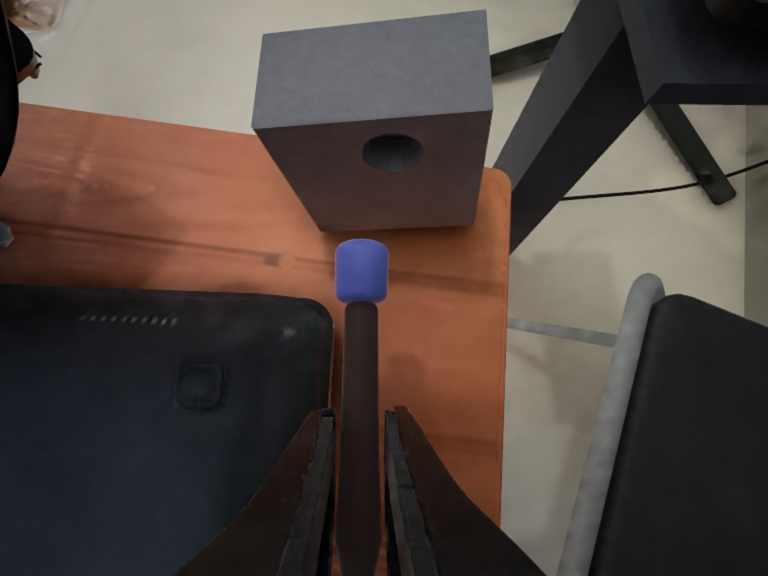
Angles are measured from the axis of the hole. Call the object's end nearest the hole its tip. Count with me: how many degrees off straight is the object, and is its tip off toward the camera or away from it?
7.0 degrees, toward the camera.
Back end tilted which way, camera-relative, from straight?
Away from the camera.
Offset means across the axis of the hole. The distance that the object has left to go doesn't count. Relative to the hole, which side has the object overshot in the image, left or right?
Left
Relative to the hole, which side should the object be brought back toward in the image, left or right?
Right
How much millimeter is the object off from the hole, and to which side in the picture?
8 mm to the left
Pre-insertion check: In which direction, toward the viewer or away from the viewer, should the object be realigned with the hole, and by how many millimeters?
Away from the viewer, 5 mm
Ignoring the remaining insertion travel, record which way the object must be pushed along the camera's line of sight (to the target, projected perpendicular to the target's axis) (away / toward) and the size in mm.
Away, 5 mm
